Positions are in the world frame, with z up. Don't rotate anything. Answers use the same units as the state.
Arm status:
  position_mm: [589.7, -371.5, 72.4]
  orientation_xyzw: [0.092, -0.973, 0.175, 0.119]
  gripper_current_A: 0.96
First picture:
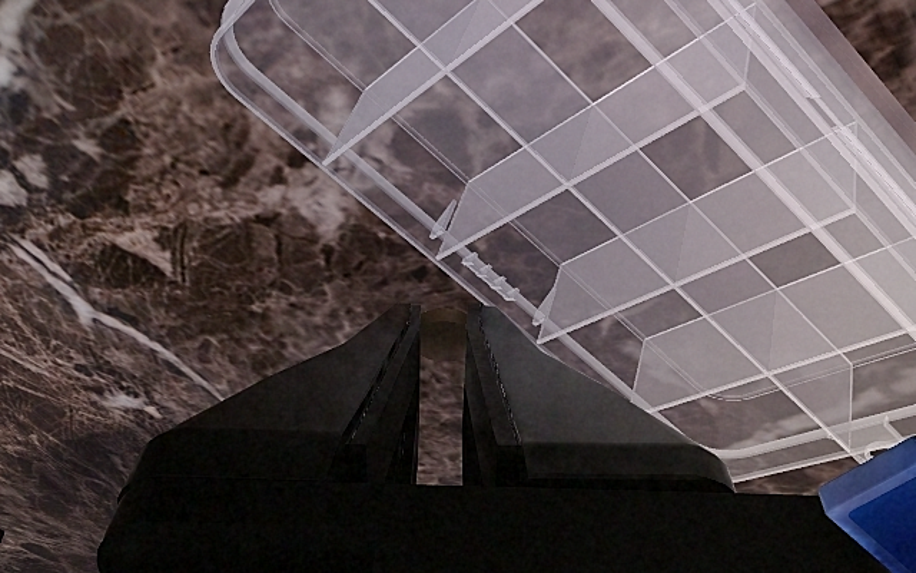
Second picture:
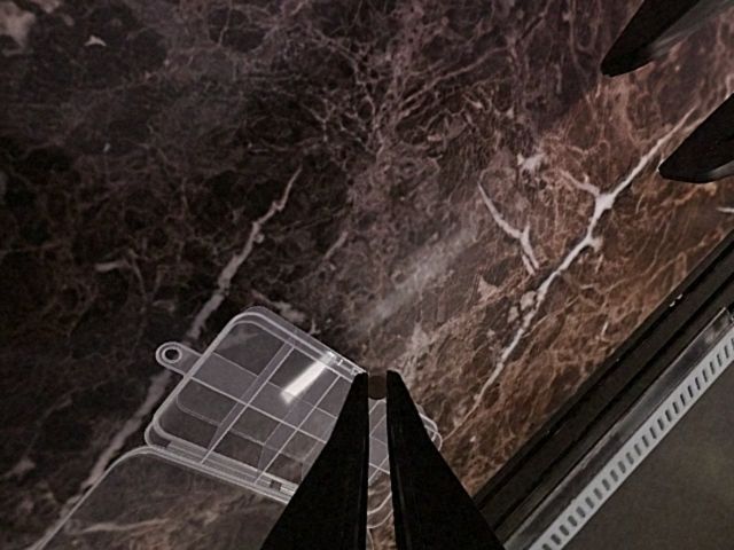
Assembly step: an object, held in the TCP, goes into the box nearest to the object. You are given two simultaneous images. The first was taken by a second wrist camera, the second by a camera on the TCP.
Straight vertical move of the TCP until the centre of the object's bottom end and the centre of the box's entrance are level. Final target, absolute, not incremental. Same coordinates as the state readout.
[589.7, -371.5, 69.1]
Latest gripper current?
0.96 A
